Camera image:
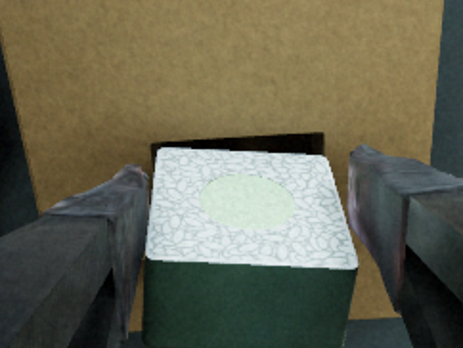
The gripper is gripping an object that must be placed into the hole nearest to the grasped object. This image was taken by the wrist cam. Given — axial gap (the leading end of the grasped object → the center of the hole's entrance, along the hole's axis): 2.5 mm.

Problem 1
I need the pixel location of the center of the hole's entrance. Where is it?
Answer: (239, 178)
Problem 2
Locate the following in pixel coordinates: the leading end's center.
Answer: (238, 191)
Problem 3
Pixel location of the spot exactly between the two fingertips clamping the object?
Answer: (247, 173)
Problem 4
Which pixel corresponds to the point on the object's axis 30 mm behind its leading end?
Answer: (245, 283)
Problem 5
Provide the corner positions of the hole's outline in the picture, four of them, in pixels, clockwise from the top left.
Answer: (149, 142), (324, 131), (324, 212), (159, 222)
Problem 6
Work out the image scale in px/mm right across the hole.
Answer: 4.5
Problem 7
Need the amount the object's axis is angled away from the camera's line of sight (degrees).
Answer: 34°
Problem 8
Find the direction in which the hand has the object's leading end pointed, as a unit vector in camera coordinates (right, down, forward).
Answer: [-0.01, -0.44, 0.90]
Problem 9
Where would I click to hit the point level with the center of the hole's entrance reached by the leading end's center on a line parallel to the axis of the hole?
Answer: (238, 184)
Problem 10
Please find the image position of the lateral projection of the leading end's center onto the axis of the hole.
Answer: (239, 185)
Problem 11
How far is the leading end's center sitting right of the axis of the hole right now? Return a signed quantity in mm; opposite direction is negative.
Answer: -0.3
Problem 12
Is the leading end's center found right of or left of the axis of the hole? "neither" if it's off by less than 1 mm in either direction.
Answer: neither
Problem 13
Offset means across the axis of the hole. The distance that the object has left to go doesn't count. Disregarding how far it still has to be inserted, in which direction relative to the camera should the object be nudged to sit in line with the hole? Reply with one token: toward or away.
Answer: toward
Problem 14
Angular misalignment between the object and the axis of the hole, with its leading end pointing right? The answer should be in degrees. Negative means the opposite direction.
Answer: 0
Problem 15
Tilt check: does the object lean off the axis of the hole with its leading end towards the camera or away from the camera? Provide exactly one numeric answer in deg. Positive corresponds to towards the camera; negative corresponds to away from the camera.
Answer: -3
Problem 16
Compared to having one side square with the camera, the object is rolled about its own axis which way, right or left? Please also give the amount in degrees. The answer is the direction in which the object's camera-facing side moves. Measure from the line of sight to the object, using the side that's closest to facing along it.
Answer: right, 8°
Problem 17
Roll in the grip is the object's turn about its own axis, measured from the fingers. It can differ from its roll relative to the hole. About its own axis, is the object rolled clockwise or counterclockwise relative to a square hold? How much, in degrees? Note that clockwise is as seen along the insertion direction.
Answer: clockwise, 7°
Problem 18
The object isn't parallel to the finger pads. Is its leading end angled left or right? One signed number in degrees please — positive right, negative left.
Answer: 0
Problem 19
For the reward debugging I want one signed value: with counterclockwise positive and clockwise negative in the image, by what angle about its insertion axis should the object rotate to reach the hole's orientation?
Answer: 8°
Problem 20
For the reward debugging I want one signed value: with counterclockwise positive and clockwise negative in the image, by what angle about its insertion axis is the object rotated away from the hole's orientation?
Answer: -8°
